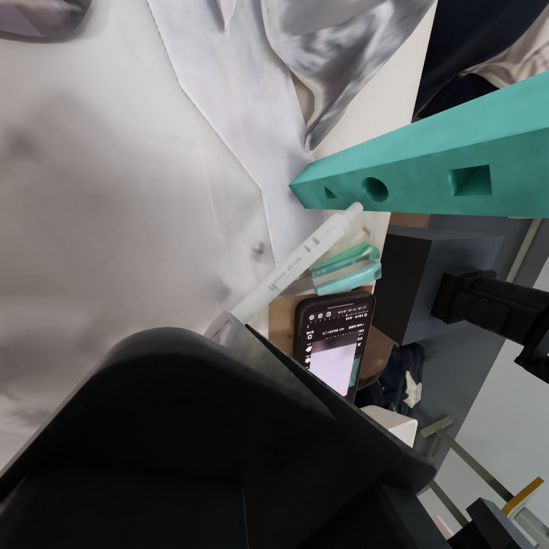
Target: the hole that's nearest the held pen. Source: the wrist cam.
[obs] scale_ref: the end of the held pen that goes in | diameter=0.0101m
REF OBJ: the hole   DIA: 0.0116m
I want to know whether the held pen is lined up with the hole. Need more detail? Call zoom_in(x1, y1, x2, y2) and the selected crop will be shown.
zoom_in(280, 140, 420, 280)
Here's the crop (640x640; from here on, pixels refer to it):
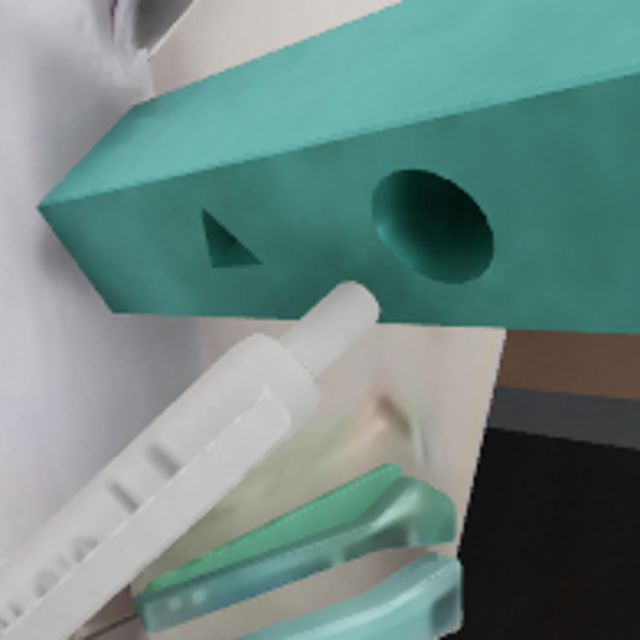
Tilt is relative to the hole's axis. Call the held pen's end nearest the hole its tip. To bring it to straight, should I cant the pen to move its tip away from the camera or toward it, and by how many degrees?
Tip away from the camera, 11.3°
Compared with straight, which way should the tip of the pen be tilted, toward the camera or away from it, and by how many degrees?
Away from the camera, 11.3°
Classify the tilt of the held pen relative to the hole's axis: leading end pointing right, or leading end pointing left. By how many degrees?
Right, 3.5°
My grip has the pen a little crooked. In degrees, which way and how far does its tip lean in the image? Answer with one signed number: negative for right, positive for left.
-3.5°
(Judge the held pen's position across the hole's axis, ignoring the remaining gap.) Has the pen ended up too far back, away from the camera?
Yes
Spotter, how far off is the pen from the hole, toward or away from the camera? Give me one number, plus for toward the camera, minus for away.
-8.1 mm
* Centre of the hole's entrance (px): (429, 228)
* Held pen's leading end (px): (363, 297)
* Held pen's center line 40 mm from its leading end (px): (52, 583)
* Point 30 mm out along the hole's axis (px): (183, 481)
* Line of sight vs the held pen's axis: 71.3°
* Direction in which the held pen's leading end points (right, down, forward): [0.72, -0.67, -0.20]
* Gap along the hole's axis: 3.4 mm
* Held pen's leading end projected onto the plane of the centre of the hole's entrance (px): (389, 271)
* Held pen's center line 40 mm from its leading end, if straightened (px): (68, 601)
